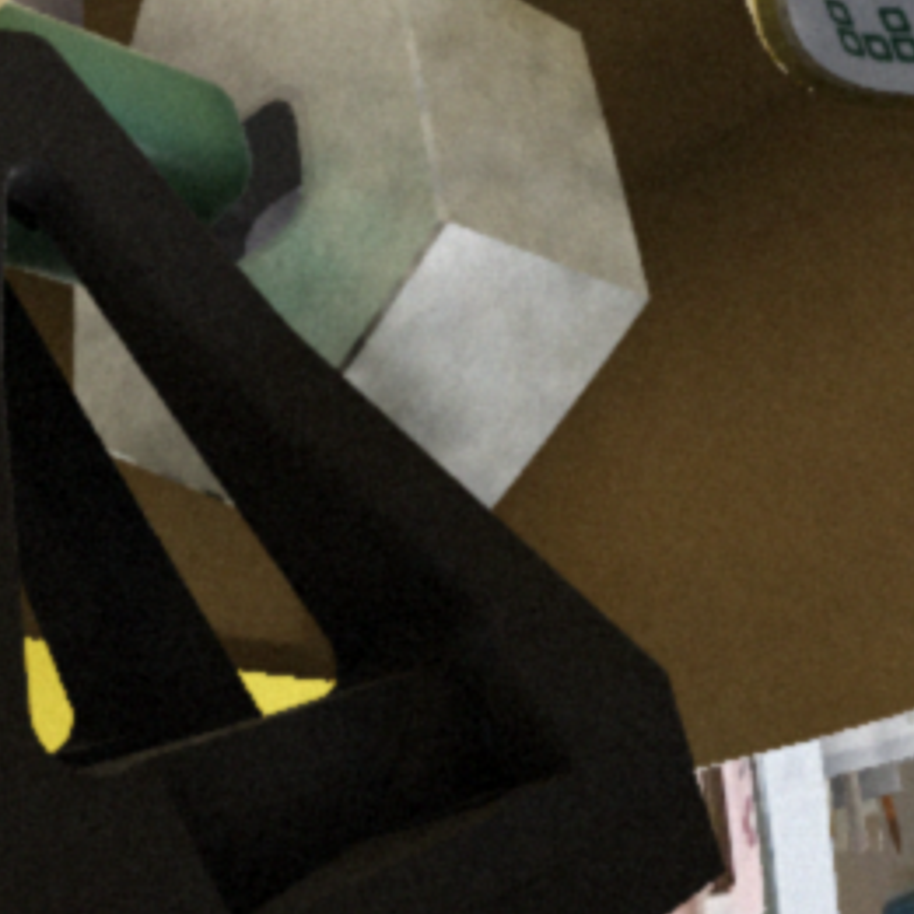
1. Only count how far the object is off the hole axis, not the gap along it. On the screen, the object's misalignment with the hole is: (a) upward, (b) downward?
(b) downward
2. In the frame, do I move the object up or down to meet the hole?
up
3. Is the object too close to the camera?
No.
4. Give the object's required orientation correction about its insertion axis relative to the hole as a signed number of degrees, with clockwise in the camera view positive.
12.0°
